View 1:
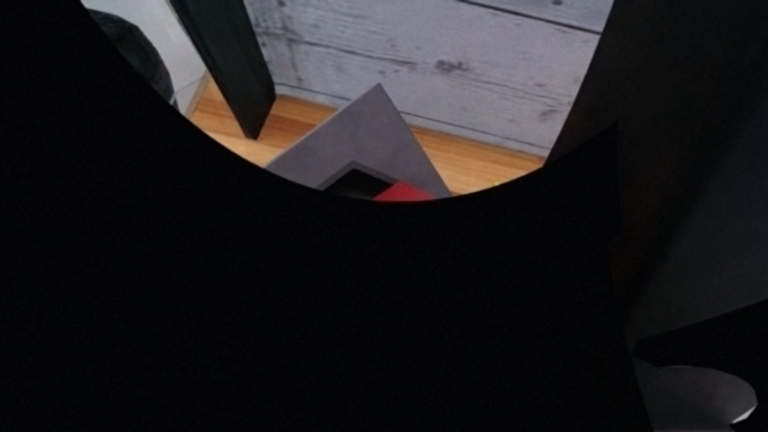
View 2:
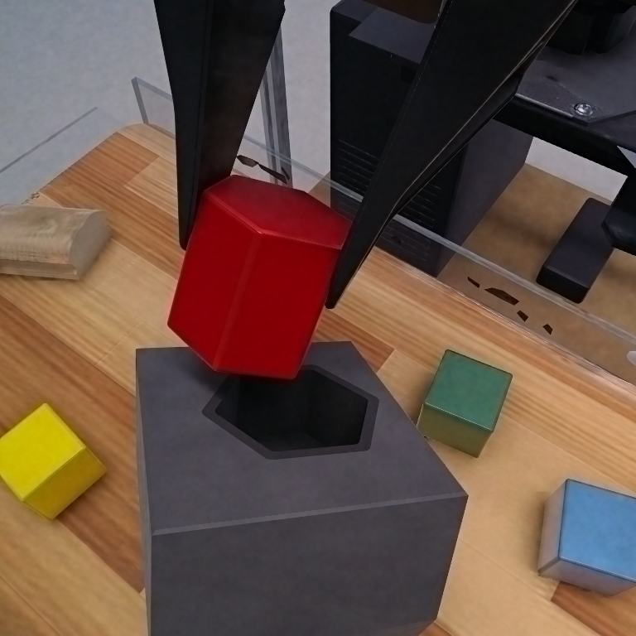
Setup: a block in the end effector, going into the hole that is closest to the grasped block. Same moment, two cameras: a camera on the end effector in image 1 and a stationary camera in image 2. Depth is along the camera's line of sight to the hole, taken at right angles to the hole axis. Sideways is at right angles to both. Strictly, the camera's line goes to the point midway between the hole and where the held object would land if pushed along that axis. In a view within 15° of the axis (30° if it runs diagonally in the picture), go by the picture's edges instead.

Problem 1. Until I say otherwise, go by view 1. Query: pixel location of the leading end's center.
[404, 228]
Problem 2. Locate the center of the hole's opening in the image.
[359, 216]
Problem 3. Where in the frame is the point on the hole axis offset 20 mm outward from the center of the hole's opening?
[363, 230]
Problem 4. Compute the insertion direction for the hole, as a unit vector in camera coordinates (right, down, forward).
[-0.14, -0.30, 0.94]
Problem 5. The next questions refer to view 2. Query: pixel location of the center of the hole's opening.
[295, 406]
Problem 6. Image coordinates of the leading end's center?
[242, 337]
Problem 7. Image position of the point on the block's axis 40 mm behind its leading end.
[285, 208]
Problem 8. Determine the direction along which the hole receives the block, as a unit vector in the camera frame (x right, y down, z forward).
[-0.11, 0.91, 0.40]
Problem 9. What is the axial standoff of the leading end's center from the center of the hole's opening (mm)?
16.6 mm
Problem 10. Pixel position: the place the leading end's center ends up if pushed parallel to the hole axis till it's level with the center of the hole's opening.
[238, 388]
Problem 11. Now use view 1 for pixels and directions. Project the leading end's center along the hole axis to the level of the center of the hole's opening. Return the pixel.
[397, 216]
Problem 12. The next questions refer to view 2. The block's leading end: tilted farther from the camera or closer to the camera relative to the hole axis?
farther
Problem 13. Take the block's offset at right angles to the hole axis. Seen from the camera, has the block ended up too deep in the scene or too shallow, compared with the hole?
Too deep
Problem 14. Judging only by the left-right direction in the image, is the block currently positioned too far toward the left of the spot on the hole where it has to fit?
Yes
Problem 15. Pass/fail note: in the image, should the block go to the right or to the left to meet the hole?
To the right
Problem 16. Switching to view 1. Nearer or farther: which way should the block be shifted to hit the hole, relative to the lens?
Nearer
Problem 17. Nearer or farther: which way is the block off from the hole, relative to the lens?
Farther
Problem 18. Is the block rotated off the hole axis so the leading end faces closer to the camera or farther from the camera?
farther
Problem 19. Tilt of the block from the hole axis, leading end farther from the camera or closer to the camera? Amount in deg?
farther, 6°
